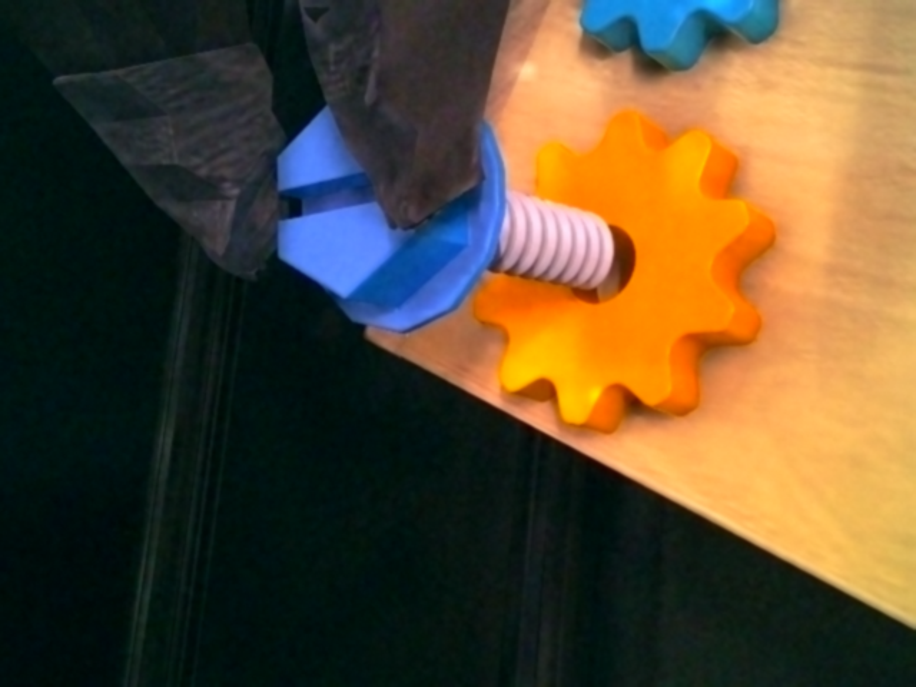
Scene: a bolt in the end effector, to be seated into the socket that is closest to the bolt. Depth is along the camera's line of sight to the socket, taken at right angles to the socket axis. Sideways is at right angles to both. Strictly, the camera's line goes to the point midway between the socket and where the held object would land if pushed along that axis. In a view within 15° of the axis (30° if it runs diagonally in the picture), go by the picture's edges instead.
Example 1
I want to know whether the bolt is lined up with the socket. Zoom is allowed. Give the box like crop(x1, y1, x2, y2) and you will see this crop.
crop(410, 110, 730, 430)
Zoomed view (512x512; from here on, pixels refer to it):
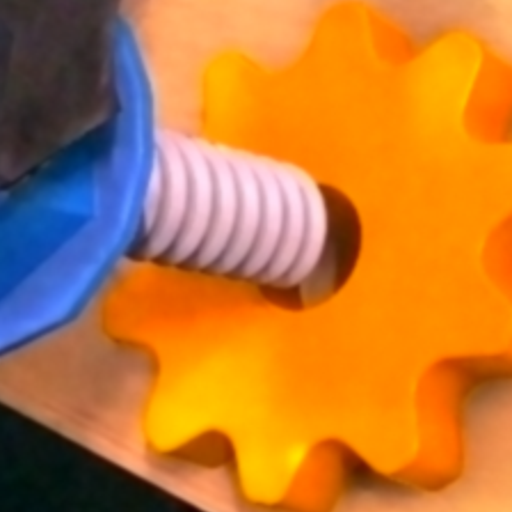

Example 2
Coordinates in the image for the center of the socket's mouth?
(304, 247)

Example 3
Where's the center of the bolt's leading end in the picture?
(289, 233)

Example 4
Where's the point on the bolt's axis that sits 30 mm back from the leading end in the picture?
(112, 192)

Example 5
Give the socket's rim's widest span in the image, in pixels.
131 px

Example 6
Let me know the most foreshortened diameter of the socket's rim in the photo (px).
102 px

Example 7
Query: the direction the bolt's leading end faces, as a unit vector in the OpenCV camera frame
[0.62, 0.07, 0.78]

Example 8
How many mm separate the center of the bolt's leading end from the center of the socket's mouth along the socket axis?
3.7 mm

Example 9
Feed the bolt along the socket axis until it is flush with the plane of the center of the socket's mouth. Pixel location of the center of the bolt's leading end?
(309, 243)

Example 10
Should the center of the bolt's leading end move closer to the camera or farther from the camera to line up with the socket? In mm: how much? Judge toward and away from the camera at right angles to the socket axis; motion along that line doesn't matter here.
farther, 0.3 mm

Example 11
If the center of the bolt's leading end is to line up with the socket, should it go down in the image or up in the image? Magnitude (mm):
down, 0.6 mm

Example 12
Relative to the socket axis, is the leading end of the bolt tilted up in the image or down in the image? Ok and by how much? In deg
up, 7°

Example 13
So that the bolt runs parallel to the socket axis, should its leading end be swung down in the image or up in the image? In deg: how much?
down, 7°

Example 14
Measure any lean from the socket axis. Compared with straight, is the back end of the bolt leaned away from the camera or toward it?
Toward the camera
